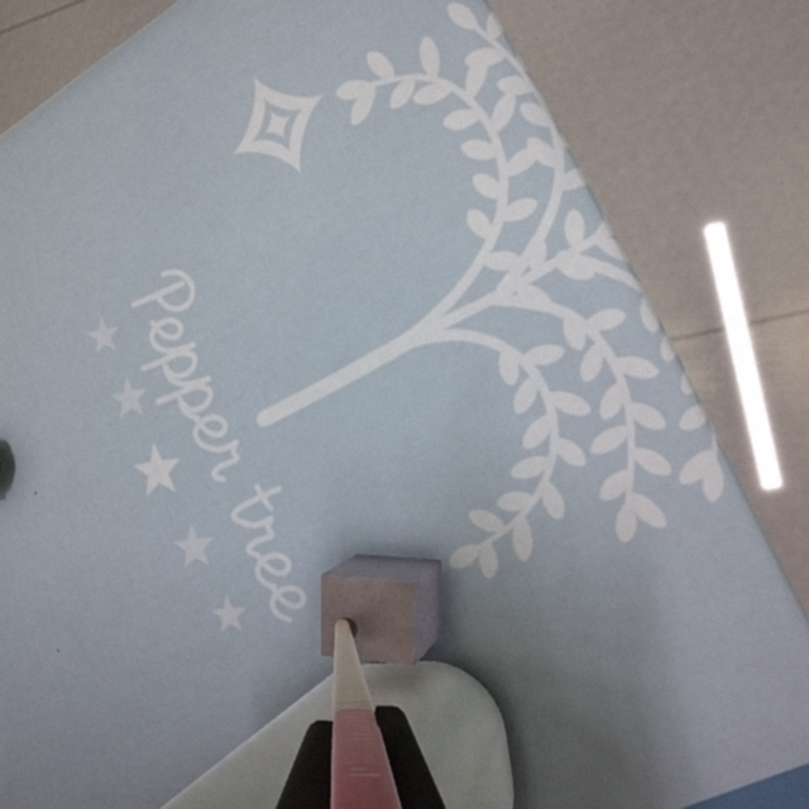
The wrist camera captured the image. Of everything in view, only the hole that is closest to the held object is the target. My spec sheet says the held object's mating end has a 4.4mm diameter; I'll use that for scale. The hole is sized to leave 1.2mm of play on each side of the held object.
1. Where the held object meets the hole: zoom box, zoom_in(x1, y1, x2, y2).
zoom_in(270, 570, 400, 700)
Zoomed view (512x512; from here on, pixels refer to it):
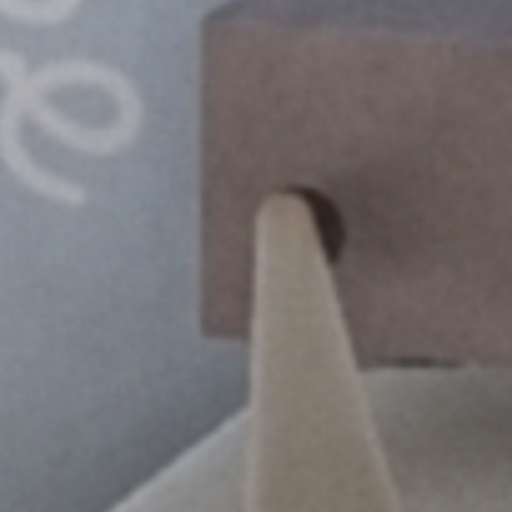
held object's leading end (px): [285, 220]
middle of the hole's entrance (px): [303, 230]
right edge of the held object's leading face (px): [312, 221]
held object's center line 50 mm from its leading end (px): [293, 289]
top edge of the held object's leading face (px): [285, 191]
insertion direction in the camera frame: [0.29, -0.03, 0.96]
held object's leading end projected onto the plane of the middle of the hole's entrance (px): [302, 206]
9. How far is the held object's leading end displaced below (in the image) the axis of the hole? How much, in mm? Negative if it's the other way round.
-1.9
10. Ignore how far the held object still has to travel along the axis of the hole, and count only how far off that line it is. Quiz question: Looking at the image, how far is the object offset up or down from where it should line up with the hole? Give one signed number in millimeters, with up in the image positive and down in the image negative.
+1.9 mm
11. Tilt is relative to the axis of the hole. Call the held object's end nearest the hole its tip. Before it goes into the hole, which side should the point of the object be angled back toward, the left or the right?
It should be angled back toward the right.
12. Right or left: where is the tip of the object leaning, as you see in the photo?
left
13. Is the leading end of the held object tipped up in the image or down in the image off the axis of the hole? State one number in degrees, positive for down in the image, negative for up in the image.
11.8
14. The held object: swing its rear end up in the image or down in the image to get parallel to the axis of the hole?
down
